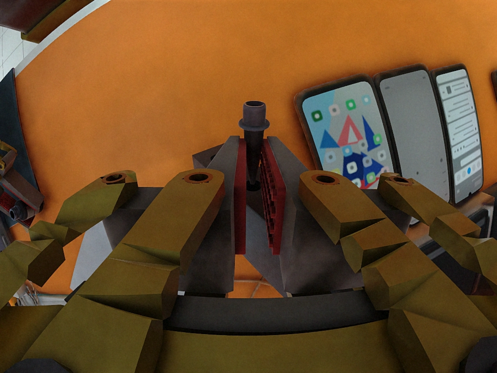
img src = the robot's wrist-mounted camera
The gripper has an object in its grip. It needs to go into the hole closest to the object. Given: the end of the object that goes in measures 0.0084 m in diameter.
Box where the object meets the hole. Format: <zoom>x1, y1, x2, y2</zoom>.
<zoom>210, 120, 310, 220</zoom>
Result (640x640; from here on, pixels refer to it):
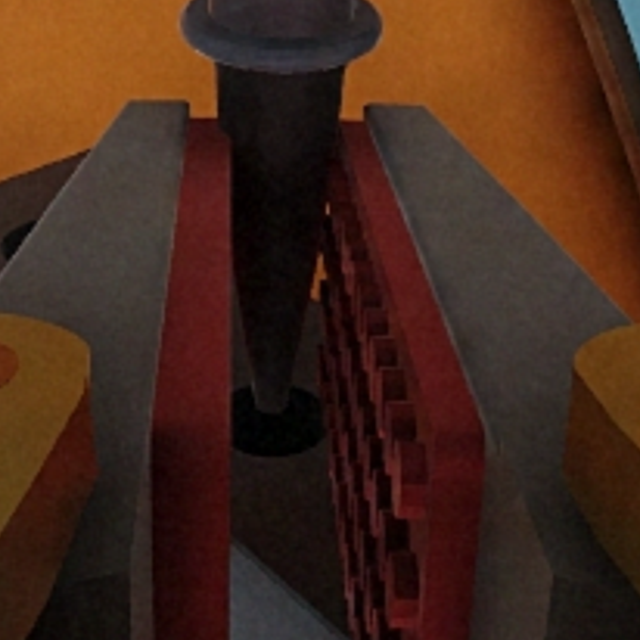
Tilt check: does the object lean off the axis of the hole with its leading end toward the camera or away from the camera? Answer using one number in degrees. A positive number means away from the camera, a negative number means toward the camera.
-1.1
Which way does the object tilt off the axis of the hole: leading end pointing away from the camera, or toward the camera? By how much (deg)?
toward, 1.1°
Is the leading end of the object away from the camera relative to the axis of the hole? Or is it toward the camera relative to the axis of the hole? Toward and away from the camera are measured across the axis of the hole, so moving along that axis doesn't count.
toward
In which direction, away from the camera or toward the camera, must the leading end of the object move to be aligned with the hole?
away
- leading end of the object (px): (270, 407)
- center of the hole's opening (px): (271, 419)
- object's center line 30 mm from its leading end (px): (280, 58)
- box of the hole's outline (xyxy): [211, 382, 330, 457]
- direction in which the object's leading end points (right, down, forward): [-0.01, 0.79, 0.62]
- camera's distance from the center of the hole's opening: 12.5 cm
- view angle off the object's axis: 52.5°
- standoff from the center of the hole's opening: 6 mm
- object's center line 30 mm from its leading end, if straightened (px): (279, 61)
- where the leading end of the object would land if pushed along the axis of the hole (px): (269, 461)
